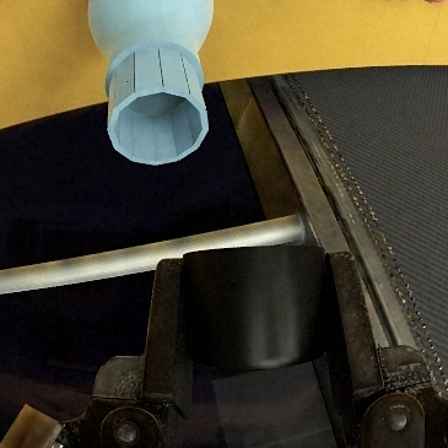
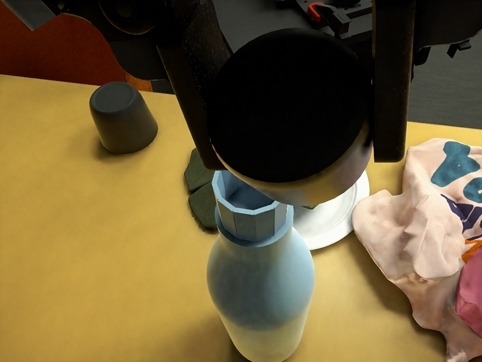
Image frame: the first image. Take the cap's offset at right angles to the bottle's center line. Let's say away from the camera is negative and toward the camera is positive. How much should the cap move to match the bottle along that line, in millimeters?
+12.2 mm
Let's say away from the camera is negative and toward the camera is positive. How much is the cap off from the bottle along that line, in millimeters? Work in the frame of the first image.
-12.2 mm
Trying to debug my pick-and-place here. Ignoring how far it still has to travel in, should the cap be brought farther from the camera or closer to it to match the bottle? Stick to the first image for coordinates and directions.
Closer
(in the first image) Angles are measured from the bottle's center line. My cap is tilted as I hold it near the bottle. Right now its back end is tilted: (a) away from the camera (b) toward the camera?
a
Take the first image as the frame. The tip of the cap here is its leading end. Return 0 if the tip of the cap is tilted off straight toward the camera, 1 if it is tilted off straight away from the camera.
0
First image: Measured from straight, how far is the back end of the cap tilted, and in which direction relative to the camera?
23°, away from the camera
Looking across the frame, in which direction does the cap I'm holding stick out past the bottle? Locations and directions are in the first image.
To the right.
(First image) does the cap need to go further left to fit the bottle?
yes
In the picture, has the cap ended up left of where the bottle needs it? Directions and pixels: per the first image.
No
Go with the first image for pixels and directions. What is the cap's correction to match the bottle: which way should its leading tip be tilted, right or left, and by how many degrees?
Left, 11 degrees
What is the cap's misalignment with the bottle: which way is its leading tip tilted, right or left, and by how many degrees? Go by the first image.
Right, 11 degrees
